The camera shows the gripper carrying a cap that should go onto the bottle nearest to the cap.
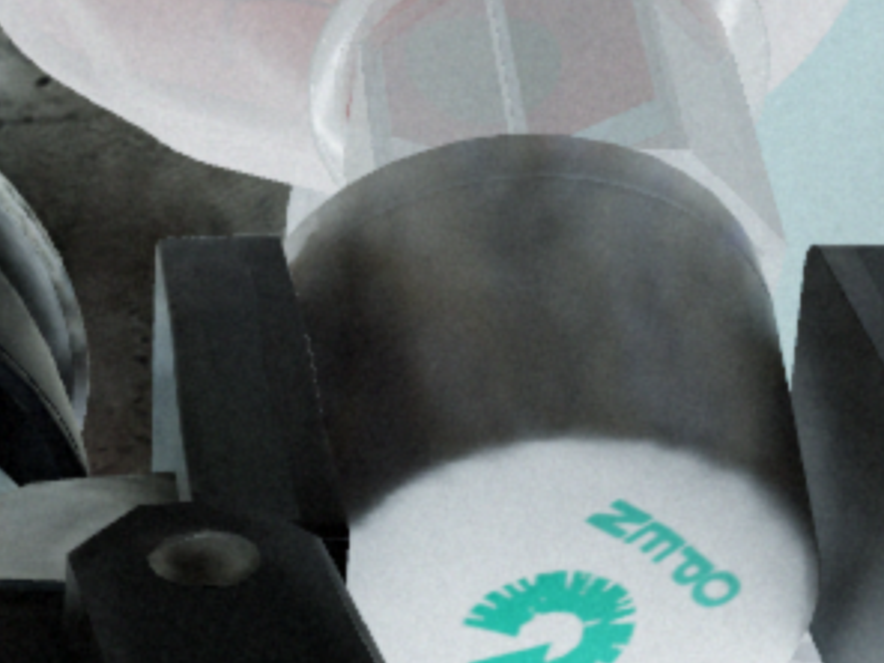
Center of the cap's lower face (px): x=503, y=330
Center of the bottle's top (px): x=572, y=301
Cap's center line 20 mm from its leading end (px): x=542, y=571
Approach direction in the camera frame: [0.00, -0.64, 0.77]
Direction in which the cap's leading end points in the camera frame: [0.00, -0.64, 0.77]
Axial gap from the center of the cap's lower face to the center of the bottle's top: 0.0056 m
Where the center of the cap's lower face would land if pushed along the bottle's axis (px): x=493, y=271
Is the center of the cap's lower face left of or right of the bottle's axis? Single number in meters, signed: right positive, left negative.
-0.0046
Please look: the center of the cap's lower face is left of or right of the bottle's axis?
Left
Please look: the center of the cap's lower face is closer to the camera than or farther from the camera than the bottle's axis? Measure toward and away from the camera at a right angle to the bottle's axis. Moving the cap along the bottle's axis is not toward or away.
Closer
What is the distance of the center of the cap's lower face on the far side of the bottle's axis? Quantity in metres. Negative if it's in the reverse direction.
-0.0038
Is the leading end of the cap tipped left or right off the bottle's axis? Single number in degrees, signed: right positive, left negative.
0
